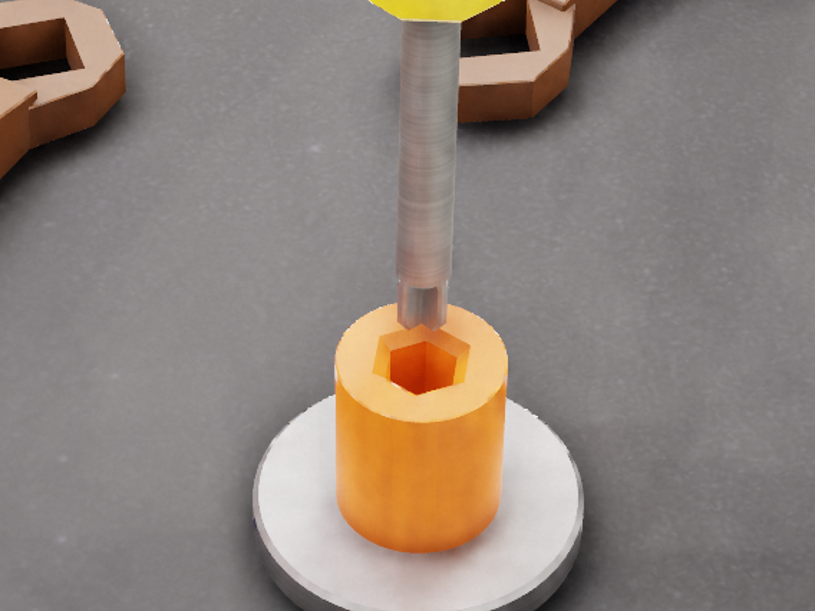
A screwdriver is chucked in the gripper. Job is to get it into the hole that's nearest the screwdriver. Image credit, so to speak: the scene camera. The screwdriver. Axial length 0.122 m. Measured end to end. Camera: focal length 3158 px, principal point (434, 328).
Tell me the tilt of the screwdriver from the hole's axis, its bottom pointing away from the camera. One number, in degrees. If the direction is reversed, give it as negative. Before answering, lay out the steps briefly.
Bottom at (421, 320)
50 mm back along its center line: (430, 62)
If it were straight, that would be at (427, 84)
The difference has a component of 23.4 px farther from the camera
At about 4.18 px/mm, that's 23.4 / 4.18 = 5.6 mm
Its rear end leans asin(5.6 / 50) = 6° that way, so its bottom points closer to the camera
=> -6

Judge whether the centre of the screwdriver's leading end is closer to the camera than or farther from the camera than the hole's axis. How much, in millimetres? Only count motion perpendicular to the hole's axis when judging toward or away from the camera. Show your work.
Bottom at (421, 320), hole at (421, 359)
Gap along the axis ≈ 2.0 mm
Pushed straight in, it lands at (421, 329)
Its miss has a component of 30.1 px farther from the camera
Scale that way ≈ 4.3 px/mm
Offset = 30.1 / 4.3 = 7.0 mm
=> farther, 7.0 mm

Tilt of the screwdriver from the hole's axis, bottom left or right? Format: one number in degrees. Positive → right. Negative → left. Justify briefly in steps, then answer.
Bottom at (421, 320)
50 mm back along its center line: (430, 62)
If it were straight, that would be at (427, 84)
The difference has a component of 2.4 px right
At about 6.55 px/mm, that's 2.4 / 6.55 = 0.4 mm
Its rear end leans asin(0.4 / 50) = 0° that way
=> 0

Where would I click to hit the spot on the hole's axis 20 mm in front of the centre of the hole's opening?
(423, 269)

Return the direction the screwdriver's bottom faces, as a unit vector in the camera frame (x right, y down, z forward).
[-0.03, 0.79, 0.61]
